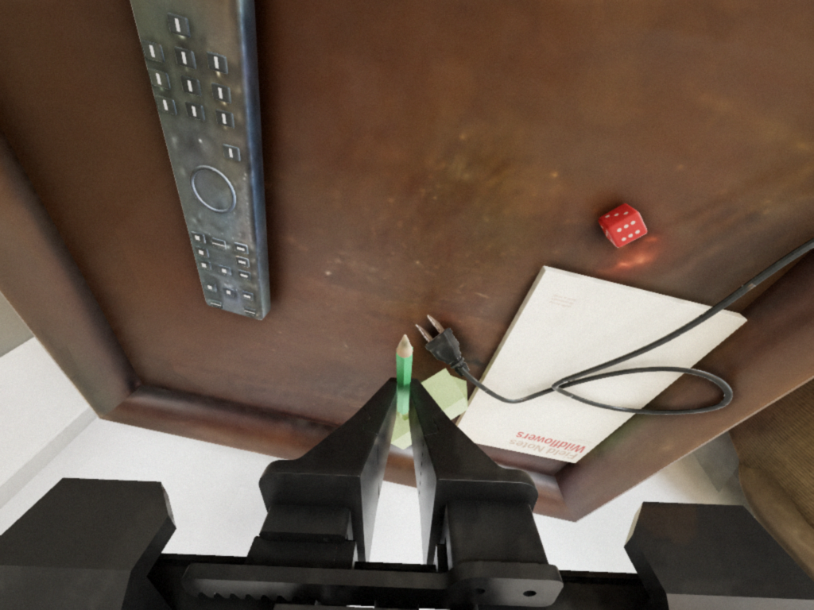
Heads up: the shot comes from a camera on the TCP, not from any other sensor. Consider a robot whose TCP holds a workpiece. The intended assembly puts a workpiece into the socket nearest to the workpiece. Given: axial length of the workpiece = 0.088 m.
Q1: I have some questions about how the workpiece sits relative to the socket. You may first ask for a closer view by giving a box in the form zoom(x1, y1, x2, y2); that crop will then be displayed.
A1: zoom(350, 360, 450, 460)
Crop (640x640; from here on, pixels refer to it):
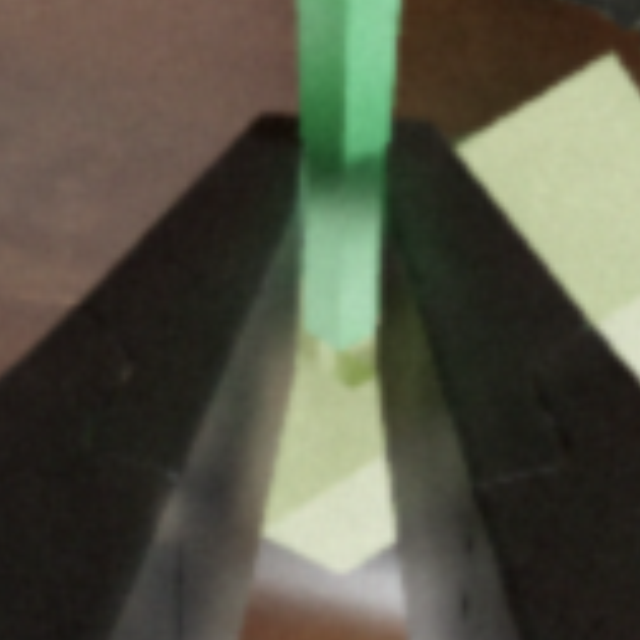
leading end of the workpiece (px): [340, 312]
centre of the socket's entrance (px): [354, 345]
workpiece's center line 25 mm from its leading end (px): [342, 219]
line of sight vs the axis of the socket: 18 deg
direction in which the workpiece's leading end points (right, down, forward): [-0.02, 0.60, 0.80]
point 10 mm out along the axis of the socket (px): [330, 323]
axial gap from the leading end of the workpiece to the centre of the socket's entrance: 13.7 mm
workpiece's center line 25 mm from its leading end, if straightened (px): [270, 245]
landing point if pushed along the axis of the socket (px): [372, 342]
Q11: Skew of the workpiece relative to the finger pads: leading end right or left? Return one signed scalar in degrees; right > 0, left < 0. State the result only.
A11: 0
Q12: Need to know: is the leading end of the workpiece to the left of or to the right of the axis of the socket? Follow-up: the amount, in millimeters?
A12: 1.9 mm right
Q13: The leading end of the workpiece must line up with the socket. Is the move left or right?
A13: left
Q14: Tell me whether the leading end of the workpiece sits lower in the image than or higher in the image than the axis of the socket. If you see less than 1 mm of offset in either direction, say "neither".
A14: neither
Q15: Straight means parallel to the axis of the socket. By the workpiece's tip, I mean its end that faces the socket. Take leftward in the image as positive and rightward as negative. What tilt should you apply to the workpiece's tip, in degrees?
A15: -14°
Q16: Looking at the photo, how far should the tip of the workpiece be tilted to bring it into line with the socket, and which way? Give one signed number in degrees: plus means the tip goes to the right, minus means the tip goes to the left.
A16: 14°
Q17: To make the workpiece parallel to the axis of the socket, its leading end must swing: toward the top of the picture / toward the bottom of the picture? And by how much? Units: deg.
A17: 5 deg up
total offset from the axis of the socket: 1.9 mm
